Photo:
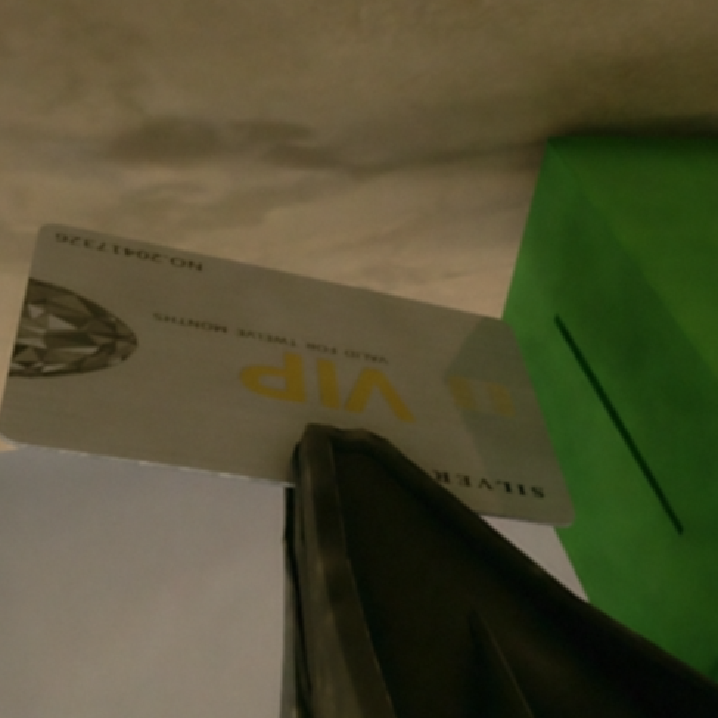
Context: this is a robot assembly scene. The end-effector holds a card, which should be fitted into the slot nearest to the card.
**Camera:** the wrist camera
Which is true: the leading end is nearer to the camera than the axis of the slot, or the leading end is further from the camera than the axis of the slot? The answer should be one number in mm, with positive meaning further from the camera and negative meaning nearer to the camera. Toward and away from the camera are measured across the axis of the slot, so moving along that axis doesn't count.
5.5

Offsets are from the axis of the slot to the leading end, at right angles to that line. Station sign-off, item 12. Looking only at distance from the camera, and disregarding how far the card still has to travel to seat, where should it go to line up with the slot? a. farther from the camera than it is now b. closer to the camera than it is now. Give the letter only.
b

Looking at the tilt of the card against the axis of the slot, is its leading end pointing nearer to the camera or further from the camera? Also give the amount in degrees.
Further, 1°
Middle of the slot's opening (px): (612, 412)
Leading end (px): (540, 414)
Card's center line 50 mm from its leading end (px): (255, 361)
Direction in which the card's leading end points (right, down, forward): [0.94, 0.15, 0.30]

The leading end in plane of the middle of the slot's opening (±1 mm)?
No
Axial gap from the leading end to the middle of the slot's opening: 10.8 mm
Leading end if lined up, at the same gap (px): (554, 416)
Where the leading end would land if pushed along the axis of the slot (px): (597, 410)
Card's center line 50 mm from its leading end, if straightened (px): (251, 432)
